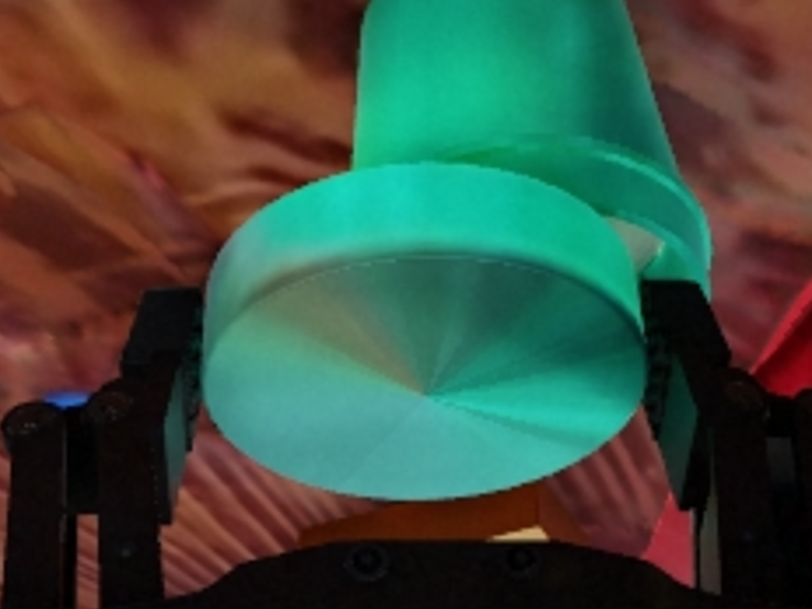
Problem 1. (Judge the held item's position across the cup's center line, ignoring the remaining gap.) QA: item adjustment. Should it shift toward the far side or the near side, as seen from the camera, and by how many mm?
Far side, 10 mm

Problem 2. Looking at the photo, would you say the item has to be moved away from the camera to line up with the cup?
Yes

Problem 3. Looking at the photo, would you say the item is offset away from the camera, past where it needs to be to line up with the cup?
No

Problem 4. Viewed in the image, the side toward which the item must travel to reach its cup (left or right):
Right
